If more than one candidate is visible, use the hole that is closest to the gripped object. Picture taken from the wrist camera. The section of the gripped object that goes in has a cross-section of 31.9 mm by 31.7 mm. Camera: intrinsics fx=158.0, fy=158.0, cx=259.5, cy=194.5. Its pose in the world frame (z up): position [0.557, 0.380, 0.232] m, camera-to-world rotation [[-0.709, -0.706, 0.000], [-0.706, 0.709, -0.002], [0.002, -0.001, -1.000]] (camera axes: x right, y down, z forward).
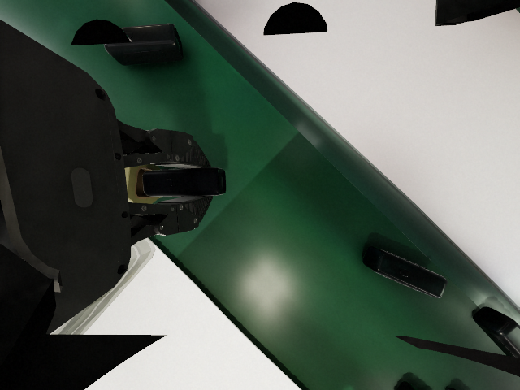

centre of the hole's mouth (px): [147, 183]
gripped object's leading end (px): [151, 183]
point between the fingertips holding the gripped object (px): [201, 181]
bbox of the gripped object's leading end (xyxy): [140, 171, 161, 195]
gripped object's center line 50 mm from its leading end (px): [187, 182]
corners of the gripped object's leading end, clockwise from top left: [140, 171], [159, 173], [161, 193], [142, 195]
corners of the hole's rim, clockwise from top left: [138, 166], [158, 171], [155, 196], [135, 197]
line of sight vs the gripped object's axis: 46°
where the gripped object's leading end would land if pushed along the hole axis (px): [147, 183]
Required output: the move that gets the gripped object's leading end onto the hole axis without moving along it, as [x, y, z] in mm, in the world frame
[-0.1, 0.2, 0.1]
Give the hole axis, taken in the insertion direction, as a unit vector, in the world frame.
[0.78, 0.62, 0.00]
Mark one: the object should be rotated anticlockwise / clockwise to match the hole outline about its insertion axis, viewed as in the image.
clockwise
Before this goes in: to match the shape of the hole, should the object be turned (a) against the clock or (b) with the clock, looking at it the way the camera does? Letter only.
b
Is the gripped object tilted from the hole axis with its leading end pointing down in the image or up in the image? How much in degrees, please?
down, 7°
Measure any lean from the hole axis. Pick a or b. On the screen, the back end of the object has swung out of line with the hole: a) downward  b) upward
b
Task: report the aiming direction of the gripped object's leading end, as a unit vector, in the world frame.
[0.69, 0.70, -0.18]
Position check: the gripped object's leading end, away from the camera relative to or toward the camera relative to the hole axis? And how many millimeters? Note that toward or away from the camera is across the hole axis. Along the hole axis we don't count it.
away, 0.1 mm
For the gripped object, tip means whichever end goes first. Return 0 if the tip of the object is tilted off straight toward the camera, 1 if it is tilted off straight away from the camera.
1
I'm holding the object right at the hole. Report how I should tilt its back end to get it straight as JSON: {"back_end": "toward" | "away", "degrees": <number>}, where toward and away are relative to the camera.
{"back_end": "away", "degrees": 10}
